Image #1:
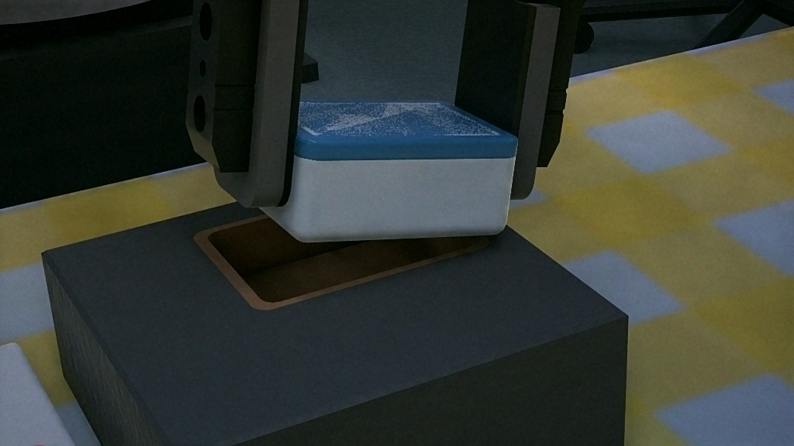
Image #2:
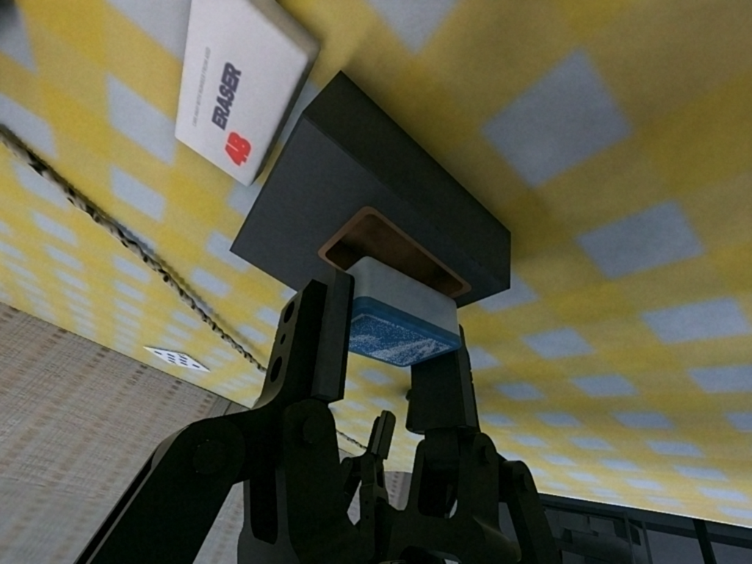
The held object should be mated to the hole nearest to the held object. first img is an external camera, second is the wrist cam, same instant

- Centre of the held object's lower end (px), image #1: (370, 216)
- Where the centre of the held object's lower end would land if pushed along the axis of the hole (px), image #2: (391, 282)
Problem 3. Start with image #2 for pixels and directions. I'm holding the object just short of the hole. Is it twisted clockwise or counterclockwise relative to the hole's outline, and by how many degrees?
Clockwise, 2 degrees.
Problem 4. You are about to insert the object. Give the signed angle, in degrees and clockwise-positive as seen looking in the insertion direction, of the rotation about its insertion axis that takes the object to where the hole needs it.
-2°
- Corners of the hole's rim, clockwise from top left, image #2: (322, 255), (370, 210), (466, 287), (407, 312)
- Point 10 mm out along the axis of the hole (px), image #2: (385, 292)
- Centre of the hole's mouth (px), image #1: (339, 239)
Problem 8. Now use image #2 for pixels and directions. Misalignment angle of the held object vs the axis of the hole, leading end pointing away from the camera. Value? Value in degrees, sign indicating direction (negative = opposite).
-1
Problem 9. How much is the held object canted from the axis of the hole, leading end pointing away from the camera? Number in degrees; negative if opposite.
-1
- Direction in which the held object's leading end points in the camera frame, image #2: [0.04, -0.83, 0.56]
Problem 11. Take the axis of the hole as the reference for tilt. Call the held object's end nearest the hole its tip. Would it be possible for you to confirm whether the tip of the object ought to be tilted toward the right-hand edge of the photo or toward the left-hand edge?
It ought to be tilted toward the right-hand edge.
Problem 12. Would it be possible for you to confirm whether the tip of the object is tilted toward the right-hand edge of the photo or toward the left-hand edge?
It is tilted toward the left-hand edge.
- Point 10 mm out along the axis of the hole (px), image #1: (336, 192)
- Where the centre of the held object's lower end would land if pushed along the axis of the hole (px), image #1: (372, 245)
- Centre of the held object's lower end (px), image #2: (387, 295)
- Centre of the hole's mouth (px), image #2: (392, 270)
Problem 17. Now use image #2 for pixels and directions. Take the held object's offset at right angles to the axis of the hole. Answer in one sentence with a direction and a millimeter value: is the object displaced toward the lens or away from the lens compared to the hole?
It is displaced 7 mm away from the lens.
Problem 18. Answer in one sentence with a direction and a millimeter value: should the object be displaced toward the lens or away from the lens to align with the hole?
It should be displaced 7 mm toward the lens.
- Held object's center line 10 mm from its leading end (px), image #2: (386, 319)
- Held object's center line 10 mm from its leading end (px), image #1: (376, 165)
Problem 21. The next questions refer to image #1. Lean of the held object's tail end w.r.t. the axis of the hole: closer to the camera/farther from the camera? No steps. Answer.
Farther
